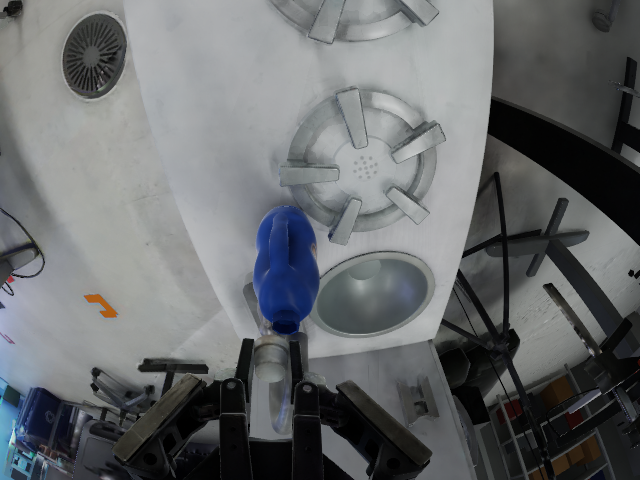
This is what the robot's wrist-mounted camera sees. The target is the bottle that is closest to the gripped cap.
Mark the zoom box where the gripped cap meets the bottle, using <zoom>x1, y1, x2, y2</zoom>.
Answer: <zoom>230, 290, 330, 390</zoom>
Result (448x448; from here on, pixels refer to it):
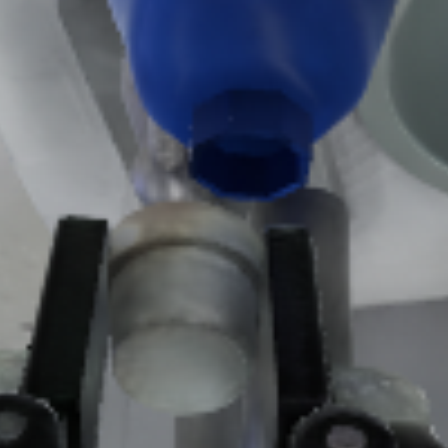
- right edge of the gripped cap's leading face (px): [268, 265]
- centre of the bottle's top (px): [250, 167]
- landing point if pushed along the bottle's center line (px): [188, 183]
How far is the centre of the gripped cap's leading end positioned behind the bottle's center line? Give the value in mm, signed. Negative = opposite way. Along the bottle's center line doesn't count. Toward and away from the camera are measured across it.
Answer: 5
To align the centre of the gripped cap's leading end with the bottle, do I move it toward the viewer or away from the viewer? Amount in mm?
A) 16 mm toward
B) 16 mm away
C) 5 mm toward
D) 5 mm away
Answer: C
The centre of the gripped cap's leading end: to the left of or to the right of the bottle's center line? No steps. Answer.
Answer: left
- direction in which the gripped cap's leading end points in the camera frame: [-0.11, -0.30, 0.95]
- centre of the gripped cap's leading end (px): [185, 262]
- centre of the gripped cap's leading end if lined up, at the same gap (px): [250, 247]
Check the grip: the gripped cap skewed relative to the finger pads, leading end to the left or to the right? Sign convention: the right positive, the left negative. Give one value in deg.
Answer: 1
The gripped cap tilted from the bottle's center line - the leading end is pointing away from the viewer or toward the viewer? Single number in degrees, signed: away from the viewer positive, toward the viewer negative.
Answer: 20
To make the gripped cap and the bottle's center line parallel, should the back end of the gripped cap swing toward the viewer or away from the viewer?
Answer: away
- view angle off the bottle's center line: 55°
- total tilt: 20°
